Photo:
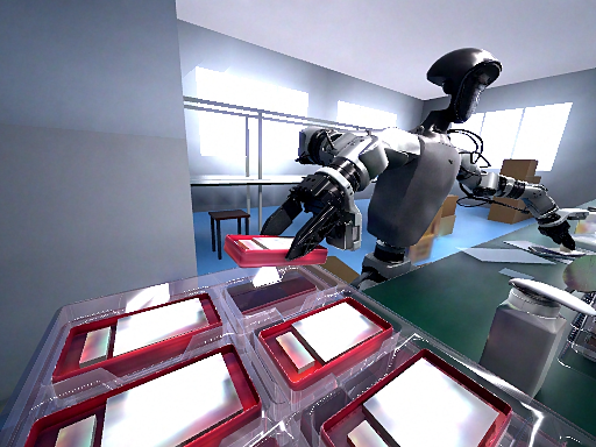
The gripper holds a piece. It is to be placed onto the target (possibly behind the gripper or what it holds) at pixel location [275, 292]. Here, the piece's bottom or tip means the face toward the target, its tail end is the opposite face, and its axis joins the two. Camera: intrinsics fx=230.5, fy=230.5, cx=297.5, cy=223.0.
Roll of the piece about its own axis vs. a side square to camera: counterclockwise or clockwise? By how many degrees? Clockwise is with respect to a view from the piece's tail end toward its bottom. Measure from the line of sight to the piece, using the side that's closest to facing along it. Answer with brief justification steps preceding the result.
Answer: Across its bottom, its midline runs from (230, 258) to (312, 256)
Square to the camera, that would run from (229, 250) to (321, 264)
So it's rolled about 32° counterclockwise
=> 32° counterclockwise
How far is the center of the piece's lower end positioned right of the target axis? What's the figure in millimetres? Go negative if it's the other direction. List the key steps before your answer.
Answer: Bottom at (276, 257), target at (275, 292)
Gap along the axis ≈ 48.7 mm
Pushed straight on, it lands at (275, 292)
Its miss has a component of 0.6 px right
Scale that way ≈ 0.79 px/mm
Offset = 0.6 / 0.79 = 0.8 mm
=> 0.8
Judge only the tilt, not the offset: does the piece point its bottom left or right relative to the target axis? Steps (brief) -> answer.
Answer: Bottom at (276, 257)
10 mm back along its center line: (277, 249)
If it were straight, that would be at (276, 249)
The difference has a component of 1.2 px right
At about 0.83 px/mm, that's 1.2 / 0.83 = 1.4 mm
Its tail end leans asin(1.4 / 10) = 8° that way, so its bottom points left
=> left
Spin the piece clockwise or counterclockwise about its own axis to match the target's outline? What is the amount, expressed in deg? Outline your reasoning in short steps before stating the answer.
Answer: Across its bottom, its midline runs from (230, 258) to (312, 256)
Matched to the target, that would run from (230, 258) to (312, 256)
So it's rolled about 0°
=> 0°
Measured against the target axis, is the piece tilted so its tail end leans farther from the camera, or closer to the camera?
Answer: farther
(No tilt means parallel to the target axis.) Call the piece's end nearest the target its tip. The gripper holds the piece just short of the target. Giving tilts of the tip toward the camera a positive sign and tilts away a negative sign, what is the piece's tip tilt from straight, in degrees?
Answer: +6°
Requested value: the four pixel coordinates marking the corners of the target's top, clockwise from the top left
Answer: (226, 297), (303, 275), (318, 287), (237, 314)
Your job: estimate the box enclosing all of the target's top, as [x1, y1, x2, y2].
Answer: [226, 275, 318, 314]
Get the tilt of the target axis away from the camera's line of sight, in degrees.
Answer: 58
